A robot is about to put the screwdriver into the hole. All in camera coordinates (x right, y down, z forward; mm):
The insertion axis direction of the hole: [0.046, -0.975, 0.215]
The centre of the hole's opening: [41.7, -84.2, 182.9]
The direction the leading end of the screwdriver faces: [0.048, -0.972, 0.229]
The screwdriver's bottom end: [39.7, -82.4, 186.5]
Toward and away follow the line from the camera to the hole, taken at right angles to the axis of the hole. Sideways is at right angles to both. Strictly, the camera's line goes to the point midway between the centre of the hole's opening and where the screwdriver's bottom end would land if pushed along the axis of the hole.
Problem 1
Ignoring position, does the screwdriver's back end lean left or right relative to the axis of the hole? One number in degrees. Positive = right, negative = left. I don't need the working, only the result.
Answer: 0
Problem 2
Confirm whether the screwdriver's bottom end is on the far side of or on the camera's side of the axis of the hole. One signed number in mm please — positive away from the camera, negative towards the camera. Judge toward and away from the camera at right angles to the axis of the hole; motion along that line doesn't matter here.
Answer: 3
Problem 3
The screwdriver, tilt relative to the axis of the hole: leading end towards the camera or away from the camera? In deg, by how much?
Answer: 1 degree away
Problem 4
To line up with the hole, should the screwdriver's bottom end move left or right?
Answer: Right
